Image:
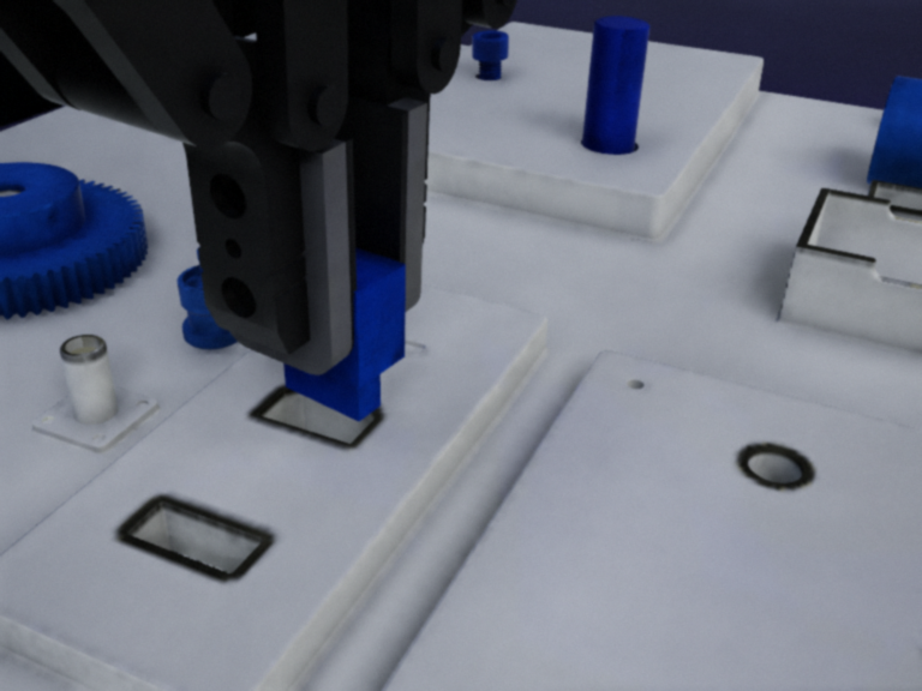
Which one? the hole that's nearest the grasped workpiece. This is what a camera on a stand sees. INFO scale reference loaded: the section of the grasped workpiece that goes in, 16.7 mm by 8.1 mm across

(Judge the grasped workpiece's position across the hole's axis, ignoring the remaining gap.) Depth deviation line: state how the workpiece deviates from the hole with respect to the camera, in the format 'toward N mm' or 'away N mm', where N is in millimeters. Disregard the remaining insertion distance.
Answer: toward 10.5 mm
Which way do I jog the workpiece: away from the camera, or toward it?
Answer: away
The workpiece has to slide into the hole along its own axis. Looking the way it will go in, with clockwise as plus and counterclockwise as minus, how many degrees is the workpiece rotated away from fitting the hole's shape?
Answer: +10°
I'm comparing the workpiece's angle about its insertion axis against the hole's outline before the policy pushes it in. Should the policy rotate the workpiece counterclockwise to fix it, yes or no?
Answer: Yes.
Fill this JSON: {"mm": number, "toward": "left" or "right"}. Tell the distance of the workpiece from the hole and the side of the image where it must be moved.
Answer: {"mm": 3.1, "toward": "left"}
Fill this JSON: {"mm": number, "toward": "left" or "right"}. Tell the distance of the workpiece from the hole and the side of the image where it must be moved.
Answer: {"mm": 3.1, "toward": "left"}
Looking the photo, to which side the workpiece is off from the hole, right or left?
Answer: Right
